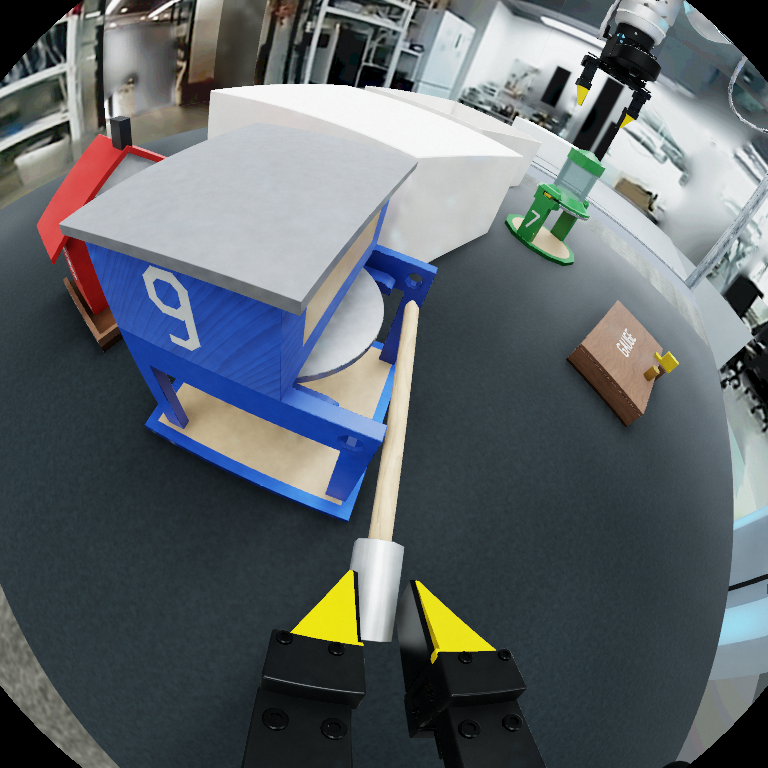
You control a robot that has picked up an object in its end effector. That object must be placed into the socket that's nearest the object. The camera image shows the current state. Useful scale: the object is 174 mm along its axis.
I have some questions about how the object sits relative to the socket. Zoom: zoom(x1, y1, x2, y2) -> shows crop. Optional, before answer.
zoom(370, 240, 470, 340)
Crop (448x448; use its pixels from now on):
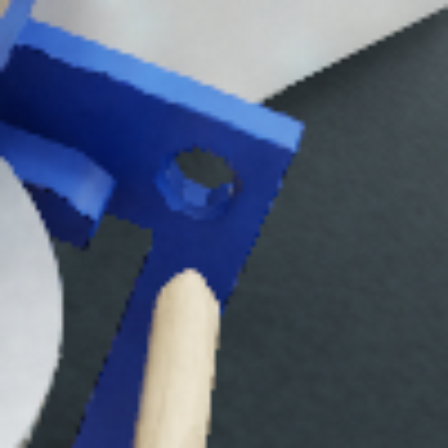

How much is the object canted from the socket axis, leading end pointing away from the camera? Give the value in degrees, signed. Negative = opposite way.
+3

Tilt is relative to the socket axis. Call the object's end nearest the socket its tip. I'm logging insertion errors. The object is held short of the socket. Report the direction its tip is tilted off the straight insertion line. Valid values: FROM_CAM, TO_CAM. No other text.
FROM_CAM

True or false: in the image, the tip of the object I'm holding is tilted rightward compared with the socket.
False

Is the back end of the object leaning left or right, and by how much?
Right, 8°

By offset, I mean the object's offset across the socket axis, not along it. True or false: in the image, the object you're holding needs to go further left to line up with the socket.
True

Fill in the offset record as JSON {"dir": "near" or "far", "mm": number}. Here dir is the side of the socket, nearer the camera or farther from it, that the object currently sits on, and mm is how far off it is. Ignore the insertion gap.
{"dir": "far", "mm": 2.2}
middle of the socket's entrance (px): (199, 182)
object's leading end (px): (190, 280)
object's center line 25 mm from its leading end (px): (174, 401)
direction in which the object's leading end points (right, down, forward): [0.14, -0.77, 0.62]
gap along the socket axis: 19.0 mm
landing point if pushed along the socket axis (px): (218, 203)
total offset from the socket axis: 4.3 mm
